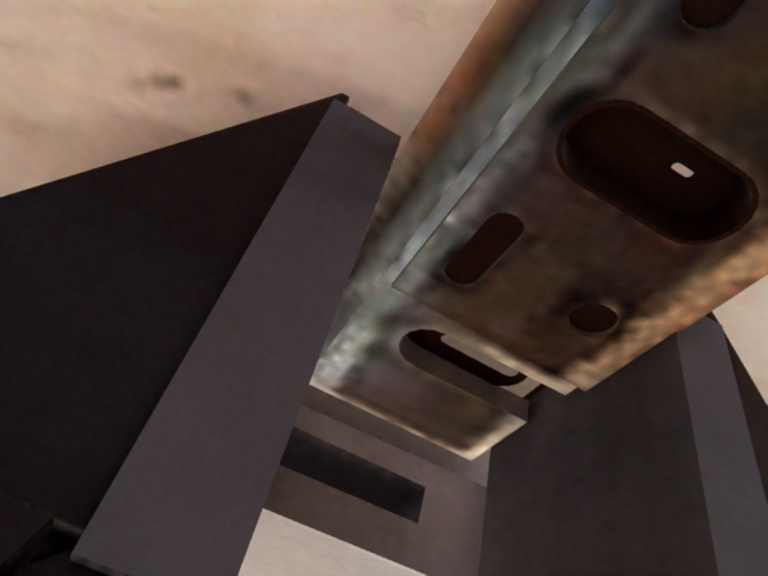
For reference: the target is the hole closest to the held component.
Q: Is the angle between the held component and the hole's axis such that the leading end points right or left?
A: left

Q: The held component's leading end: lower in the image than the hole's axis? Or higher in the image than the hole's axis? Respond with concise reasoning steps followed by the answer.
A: Leading end at [376, 404], hole at [323, 461]
Gap along the axis ≈ 13.1 mm
Pushed straight in, it lands at [335, 445]
Its miss has a component of 18.0 px up in the image
Scale that way ≈ 7.48 px/mm
Offset = 18.0 / 7.48 = 2.4 mm
=> higher

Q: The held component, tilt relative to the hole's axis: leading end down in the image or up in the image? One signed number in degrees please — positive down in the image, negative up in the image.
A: 2

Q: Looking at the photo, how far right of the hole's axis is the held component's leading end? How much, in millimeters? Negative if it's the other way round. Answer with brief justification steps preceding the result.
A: Leading end at [376, 404], hole at [323, 461]
Gap along the axis ≈ 13.1 mm
Pushed straight in, it lands at [335, 445]
Its miss has a component of 10.7 px right
Scale that way ≈ 7.39 px/mm
Offset = 10.7 / 7.39 = 1.4 mm
=> 1.4
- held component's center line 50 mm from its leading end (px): [749, 34]
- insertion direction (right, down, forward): [-0.42, 0.54, 0.73]
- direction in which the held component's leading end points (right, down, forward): [-0.45, 0.56, 0.70]
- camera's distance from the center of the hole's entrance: 8.2 cm
